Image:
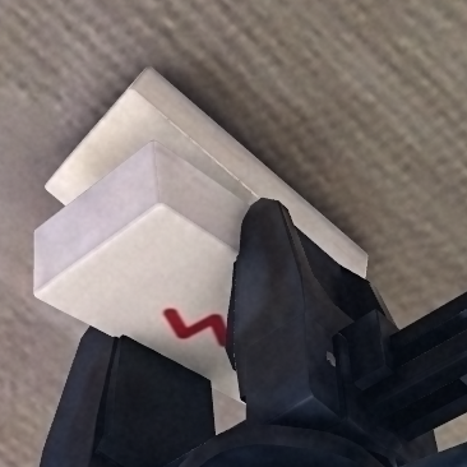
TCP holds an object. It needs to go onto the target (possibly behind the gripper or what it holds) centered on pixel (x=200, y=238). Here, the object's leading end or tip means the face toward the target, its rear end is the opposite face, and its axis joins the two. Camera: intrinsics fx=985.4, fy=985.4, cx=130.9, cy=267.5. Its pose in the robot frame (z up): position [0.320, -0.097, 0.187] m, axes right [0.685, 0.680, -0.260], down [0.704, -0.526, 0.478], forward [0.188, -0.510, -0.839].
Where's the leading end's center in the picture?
(210, 260)
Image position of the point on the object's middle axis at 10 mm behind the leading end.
(216, 304)
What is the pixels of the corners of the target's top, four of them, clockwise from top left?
(129, 83), (367, 290), (264, 375), (40, 188)
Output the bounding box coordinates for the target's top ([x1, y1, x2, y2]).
[40, 83, 367, 375]
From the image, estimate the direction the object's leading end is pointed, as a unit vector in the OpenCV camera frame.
[-0.06, -0.77, 0.64]
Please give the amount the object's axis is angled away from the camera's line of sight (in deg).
50°
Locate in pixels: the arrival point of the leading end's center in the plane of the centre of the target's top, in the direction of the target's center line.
(226, 223)
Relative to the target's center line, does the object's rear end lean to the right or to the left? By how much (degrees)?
Right, 23°
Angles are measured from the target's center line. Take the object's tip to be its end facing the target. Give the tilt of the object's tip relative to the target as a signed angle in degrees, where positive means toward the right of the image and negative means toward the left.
-23°
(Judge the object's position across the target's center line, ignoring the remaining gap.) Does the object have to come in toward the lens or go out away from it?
out
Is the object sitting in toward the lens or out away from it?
in
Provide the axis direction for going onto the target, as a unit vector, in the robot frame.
[0.00, 0.00, -1.00]
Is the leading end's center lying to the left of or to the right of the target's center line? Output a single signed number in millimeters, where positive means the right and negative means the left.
3.4
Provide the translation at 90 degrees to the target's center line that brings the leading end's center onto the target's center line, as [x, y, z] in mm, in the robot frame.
[-0.7, -6.3, 0.0]
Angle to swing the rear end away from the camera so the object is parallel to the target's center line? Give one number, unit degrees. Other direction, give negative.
-15
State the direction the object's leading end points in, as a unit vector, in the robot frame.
[-0.46, 0.04, -0.89]
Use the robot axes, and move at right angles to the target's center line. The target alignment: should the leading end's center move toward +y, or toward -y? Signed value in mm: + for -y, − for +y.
6.3
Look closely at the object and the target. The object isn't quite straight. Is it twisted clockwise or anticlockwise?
clockwise
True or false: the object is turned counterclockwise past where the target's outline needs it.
False
